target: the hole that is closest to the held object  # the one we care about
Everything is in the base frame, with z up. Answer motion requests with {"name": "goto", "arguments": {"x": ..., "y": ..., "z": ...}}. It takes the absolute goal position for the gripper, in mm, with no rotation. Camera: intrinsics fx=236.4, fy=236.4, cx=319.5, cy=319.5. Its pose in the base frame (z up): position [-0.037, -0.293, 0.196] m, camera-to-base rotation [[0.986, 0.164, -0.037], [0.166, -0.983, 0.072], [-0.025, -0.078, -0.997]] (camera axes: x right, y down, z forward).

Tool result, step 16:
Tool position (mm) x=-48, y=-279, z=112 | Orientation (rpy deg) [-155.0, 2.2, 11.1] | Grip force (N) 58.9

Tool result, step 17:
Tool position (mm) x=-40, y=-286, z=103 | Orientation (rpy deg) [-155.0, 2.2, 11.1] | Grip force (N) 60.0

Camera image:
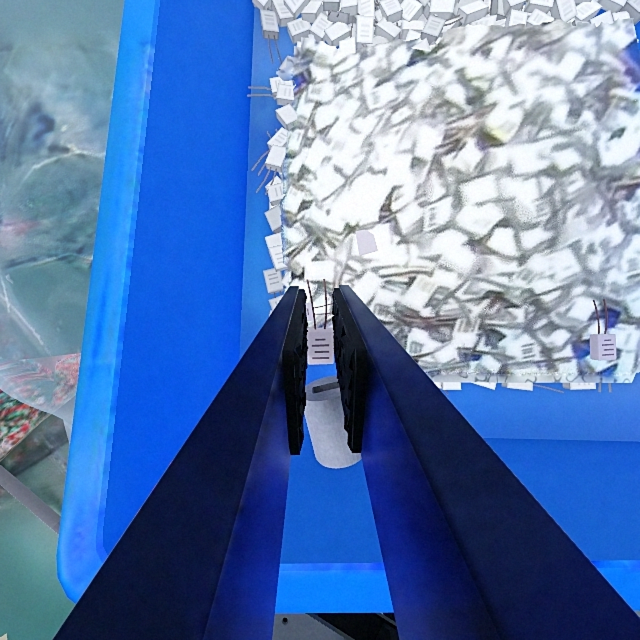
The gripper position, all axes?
x=-40, y=-286, z=103

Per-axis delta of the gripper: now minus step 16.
x=8, y=-7, z=-9
